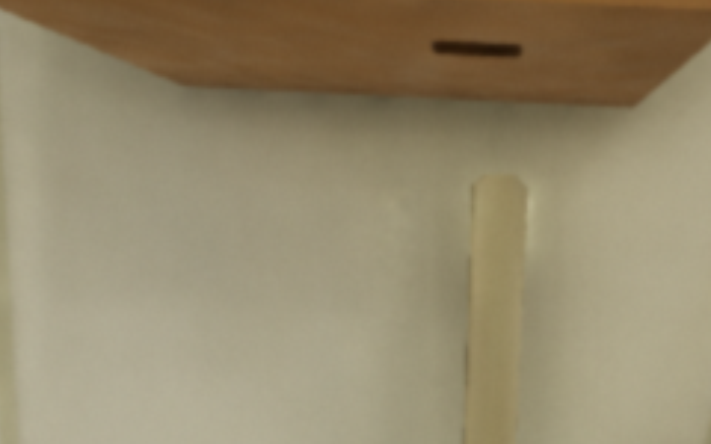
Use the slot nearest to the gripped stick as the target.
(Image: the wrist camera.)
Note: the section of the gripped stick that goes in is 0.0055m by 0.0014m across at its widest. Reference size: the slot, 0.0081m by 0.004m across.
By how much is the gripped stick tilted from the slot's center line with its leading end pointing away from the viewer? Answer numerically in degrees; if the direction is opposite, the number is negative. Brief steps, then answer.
If it were straight, the gripped stick would be seen about 86° from end-on
It's seen about 81° from end-on
Its rear end leans 86 - 81 = 5° toward the viewer, so its leading end points away from the viewer
Answer: 5
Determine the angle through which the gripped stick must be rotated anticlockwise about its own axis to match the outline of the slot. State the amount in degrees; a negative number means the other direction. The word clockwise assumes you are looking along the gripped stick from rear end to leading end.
6
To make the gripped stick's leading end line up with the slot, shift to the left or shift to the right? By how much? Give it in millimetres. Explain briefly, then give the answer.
Leading end at (500,175), slot at (477,49)
Gap along the axis ≈ 10.7 mm
Pushed straight in, it lands at (506,51)
Its miss has a component of 28.9 px to the right
Scale that way ≈ 11.15 px/mm
Offset = 28.9 / 11.15 = 2.6 mm
Answer: 2.6 mm left
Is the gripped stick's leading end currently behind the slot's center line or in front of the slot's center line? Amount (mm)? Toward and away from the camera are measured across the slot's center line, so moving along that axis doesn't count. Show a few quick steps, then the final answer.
Leading end at (500,175), slot at (477,49)
Gap along the axis ≈ 10.7 mm
Pushed straight in, it lands at (506,51)
Its miss has a component of 0.3 px away from the viewer
Scale that way ≈ 3.24 px/mm
Offset = 0.3 / 3.24 = 0.1 mm
Answer: 0.1 mm behind
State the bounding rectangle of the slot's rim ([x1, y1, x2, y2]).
[431, 40, 522, 57]
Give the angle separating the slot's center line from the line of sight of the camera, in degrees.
75
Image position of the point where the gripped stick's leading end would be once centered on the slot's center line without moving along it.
(473,173)
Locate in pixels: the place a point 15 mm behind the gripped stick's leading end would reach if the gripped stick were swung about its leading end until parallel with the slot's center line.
(493,331)
